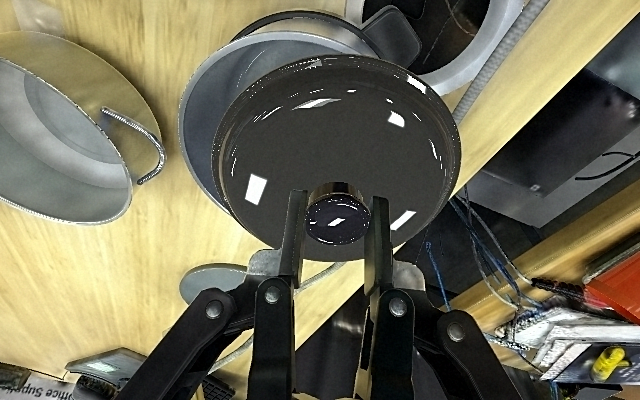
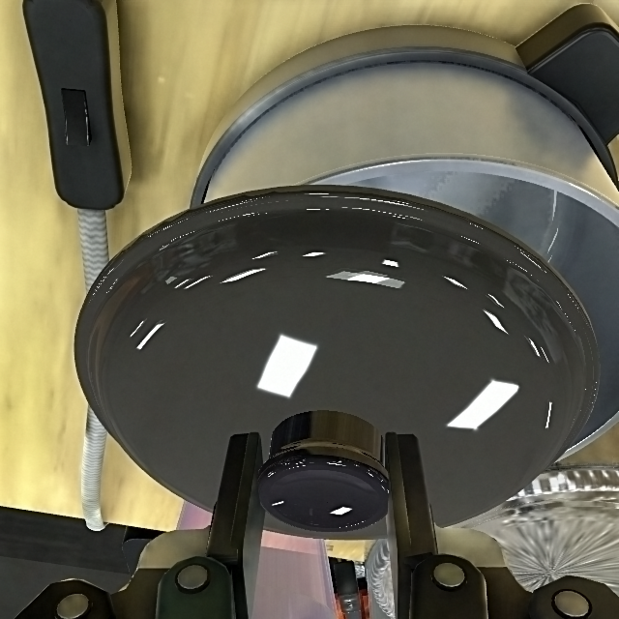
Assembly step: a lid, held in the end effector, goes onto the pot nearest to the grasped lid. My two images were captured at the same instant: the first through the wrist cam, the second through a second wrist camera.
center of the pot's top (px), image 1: [296, 164]
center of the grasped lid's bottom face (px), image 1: [334, 184]
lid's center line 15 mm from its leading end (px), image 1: [335, 204]
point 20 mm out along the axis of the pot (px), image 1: [290, 188]
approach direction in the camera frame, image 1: [0.07, -0.66, 0.75]
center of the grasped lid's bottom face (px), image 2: [331, 394]
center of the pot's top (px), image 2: [414, 369]
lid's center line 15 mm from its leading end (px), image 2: [327, 447]
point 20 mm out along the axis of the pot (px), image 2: [422, 435]
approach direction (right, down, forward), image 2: [0.01, -0.70, 0.71]
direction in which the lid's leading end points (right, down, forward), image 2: [0.07, -0.71, 0.70]
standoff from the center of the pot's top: 9.9 mm
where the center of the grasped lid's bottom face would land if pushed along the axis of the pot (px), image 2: [330, 363]
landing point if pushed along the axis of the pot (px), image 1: [335, 173]
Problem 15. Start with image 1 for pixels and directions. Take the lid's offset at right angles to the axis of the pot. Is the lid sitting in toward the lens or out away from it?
out
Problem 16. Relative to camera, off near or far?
Far
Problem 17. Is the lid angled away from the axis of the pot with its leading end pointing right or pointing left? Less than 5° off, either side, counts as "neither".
neither
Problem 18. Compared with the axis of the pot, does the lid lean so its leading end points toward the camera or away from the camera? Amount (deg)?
0°
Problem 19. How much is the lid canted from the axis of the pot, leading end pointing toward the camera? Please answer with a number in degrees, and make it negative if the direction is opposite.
0
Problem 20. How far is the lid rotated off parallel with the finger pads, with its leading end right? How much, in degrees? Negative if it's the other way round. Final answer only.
-4
